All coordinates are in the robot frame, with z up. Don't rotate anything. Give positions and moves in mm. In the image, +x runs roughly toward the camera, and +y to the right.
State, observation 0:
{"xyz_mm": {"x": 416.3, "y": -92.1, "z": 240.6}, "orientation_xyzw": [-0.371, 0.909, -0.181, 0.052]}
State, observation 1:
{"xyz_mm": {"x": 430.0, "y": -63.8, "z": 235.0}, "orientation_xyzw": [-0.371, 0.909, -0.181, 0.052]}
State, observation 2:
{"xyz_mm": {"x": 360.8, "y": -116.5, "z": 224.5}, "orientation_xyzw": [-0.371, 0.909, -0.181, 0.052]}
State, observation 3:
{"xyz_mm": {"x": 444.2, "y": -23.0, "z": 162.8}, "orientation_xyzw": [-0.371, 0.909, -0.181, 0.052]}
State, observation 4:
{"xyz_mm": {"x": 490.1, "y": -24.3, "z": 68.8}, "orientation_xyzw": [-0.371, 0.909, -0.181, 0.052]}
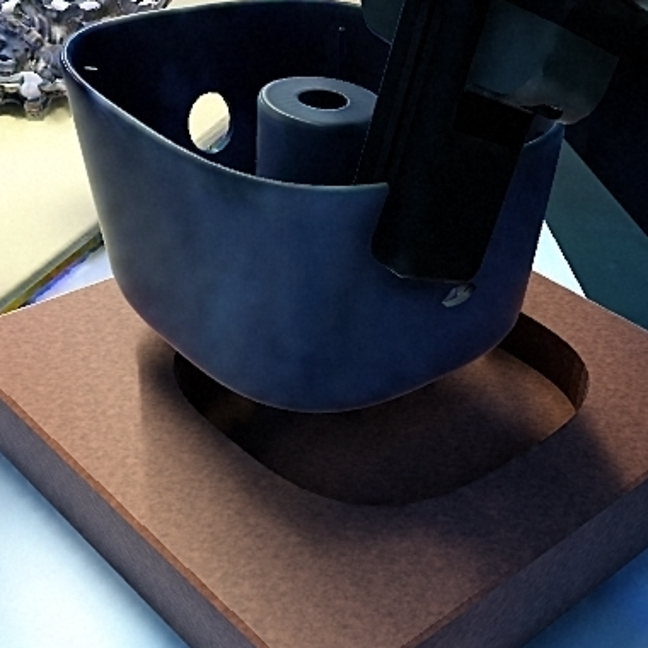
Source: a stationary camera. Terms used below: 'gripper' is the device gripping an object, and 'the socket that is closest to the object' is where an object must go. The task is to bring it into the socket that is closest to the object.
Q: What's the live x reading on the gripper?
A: 490.1

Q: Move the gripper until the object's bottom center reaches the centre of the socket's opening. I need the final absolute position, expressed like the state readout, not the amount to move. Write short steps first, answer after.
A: Now at {"x": 490.1, "y": -24.3, "z": 68.8}
Move by {"x": 6.2, "y": 14.4, "z": -10.9}
x: 490.1 + 6.2 = 496.3
y: -24.3 + 14.4 = -9.9
z: 68.8 - 10.9 = 57.9
=> {"x": 496.3, "y": -9.9, "z": 57.9}
